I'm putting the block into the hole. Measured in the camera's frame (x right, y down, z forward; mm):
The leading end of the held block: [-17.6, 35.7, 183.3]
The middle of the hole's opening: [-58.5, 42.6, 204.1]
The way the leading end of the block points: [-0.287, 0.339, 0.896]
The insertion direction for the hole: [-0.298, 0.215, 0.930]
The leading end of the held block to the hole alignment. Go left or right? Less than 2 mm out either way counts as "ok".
Left
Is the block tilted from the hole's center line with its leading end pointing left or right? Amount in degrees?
0°
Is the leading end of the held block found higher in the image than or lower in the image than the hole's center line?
Higher
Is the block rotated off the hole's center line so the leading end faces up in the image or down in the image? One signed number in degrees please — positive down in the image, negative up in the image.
7
